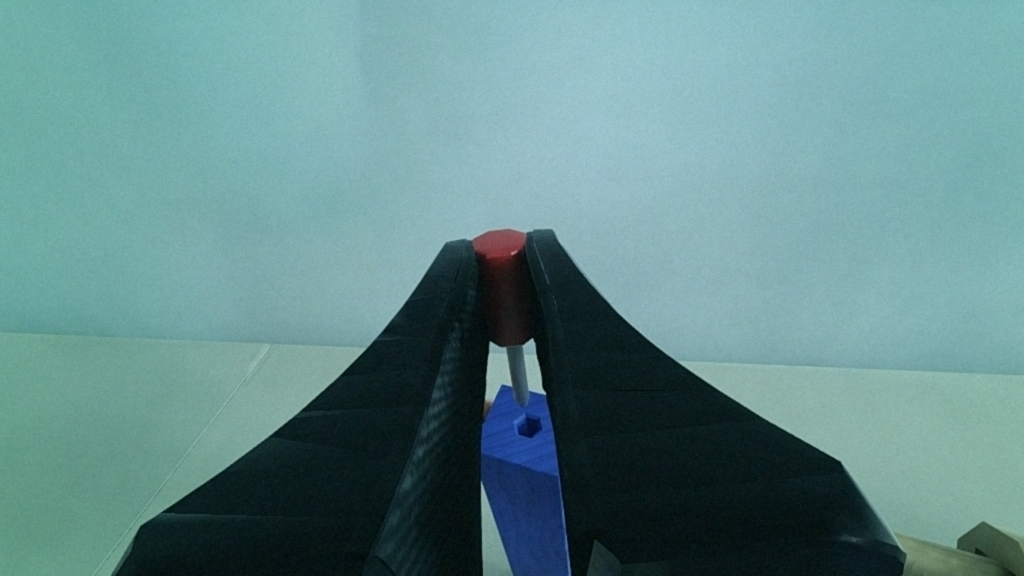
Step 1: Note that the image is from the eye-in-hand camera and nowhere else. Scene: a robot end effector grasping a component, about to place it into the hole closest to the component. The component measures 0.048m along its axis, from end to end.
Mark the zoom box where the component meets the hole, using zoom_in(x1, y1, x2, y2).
zoom_in(430, 310, 610, 490)
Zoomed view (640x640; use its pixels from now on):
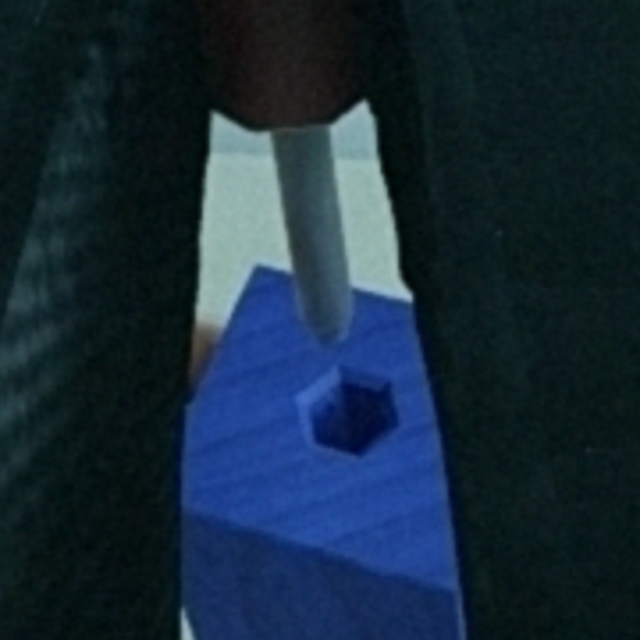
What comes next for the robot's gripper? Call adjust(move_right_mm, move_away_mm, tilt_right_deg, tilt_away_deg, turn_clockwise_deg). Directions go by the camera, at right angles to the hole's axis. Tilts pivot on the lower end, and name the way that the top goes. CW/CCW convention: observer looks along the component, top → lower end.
adjust(0.4, -3.5, -1, -9, 0)
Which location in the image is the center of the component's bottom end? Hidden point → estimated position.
(330, 336)
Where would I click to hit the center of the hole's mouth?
(348, 411)
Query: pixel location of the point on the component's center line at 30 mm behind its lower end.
(281, 4)
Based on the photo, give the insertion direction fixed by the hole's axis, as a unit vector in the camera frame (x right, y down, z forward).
[0.11, 0.76, 0.64]
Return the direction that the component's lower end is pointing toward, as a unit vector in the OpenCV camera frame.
[0.12, 0.86, 0.50]
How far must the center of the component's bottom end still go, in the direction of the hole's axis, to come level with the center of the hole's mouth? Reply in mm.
4.8 mm
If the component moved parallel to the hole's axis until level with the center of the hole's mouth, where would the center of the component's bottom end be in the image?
(336, 373)
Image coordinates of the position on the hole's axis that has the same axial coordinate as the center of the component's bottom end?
(342, 375)
